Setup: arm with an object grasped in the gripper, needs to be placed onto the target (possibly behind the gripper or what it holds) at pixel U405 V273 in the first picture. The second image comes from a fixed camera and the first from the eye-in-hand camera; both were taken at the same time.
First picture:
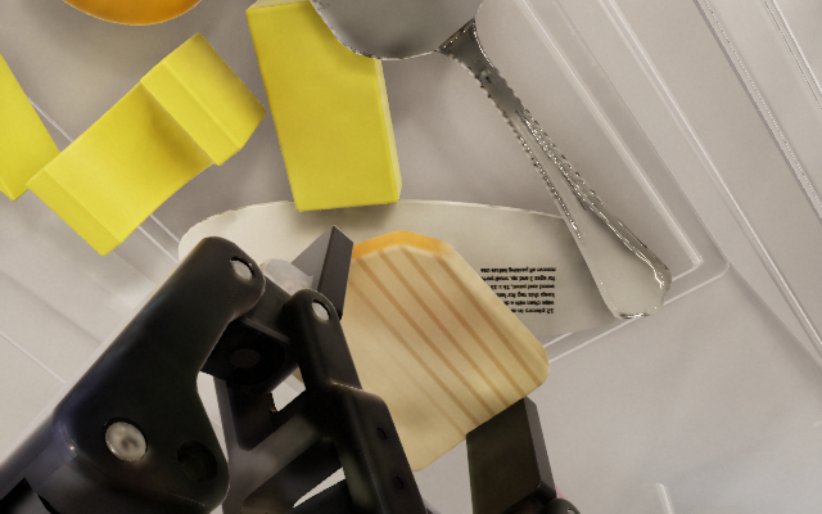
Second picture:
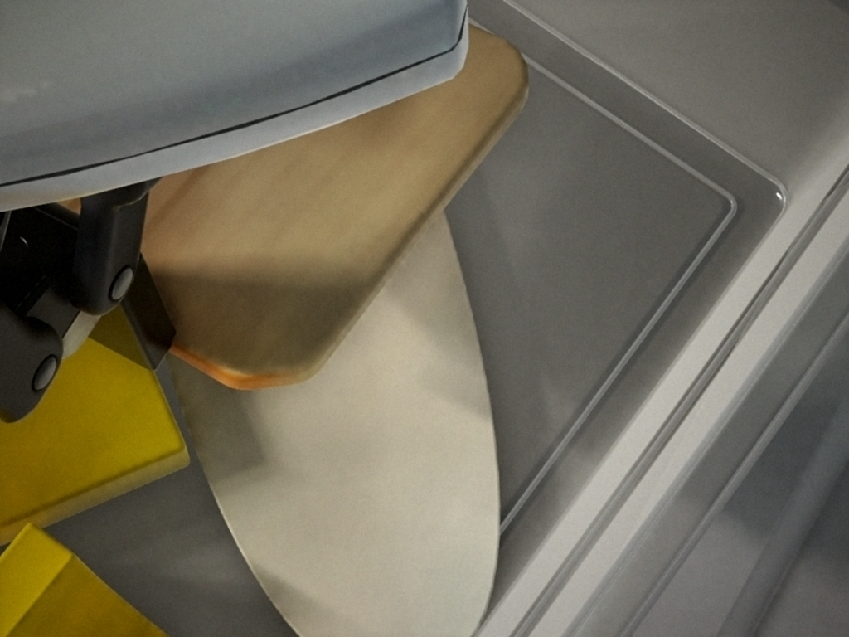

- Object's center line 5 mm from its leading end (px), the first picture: (405, 355)
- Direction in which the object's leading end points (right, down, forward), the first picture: [0.07, -0.53, 0.85]
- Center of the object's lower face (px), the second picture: (263, 154)
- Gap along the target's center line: 4.0 cm
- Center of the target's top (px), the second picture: (296, 250)
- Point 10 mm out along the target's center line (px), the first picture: (402, 290)
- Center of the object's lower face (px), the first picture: (407, 343)
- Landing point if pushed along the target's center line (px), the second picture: (274, 232)
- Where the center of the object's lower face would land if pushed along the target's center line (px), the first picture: (418, 266)
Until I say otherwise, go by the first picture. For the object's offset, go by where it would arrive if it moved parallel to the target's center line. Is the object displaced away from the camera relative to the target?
No
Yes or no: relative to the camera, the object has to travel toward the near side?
No
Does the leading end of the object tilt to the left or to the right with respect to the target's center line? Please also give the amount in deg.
1 degree left
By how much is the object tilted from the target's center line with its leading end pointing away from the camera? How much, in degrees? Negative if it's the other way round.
0
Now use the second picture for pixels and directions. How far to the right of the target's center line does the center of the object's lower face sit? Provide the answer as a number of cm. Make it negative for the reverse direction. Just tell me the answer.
-0.3
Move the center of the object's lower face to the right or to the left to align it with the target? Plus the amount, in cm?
0.3 cm right
